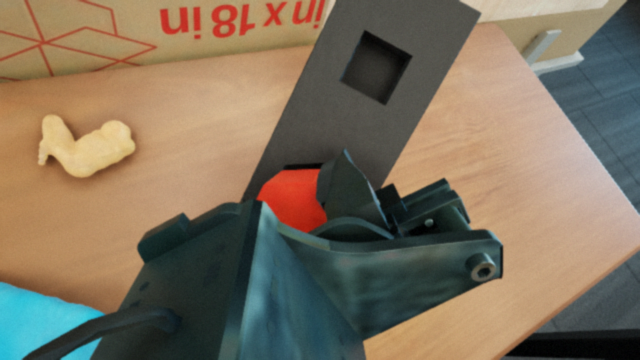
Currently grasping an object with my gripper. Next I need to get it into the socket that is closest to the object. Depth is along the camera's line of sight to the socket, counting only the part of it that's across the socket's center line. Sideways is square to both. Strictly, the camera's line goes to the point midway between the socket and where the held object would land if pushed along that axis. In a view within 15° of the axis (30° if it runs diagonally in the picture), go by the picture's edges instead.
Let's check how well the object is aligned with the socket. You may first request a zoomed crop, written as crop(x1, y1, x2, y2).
crop(220, 100, 380, 260)
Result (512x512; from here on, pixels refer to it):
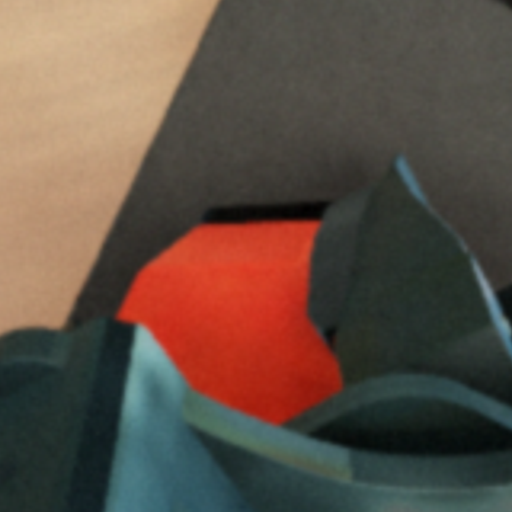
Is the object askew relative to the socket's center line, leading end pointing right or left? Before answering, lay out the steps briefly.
Leading end at (271,334)
20 mm back along its center line: (244,381)
If it were straight, that would be at (252,384)
The difference has a component of 8.5 px left
At about 8.77 px/mm, that's 8.5 / 8.77 = 1.0 mm
Its rear end leans asin(1.0 / 20) = 3° that way, so its leading end points right
=> Right
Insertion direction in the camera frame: [0.07, -0.21, 0.97]
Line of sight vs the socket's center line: 16°
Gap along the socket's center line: 11.3 mm
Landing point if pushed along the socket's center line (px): (280,311)
